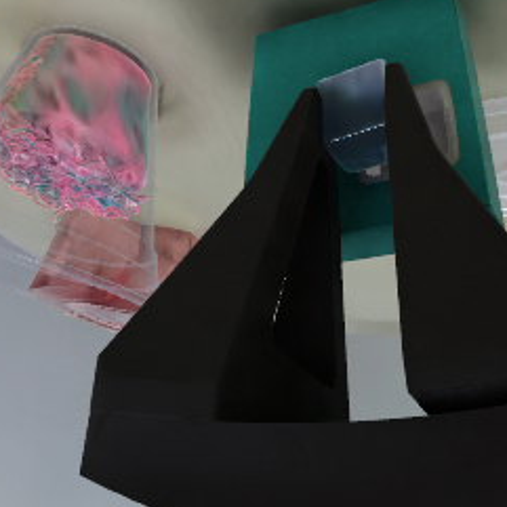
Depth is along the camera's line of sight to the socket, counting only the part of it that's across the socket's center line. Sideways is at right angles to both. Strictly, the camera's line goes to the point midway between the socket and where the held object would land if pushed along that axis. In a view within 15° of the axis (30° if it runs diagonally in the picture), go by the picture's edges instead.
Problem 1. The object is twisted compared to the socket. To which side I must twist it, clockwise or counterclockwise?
Clockwise
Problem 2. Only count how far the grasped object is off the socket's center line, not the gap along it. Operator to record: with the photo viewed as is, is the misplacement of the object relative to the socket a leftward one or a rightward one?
Leftward
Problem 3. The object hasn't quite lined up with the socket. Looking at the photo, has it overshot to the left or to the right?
It has overshot to the left.
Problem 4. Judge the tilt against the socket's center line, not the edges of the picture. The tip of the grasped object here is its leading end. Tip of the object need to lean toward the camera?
Yes
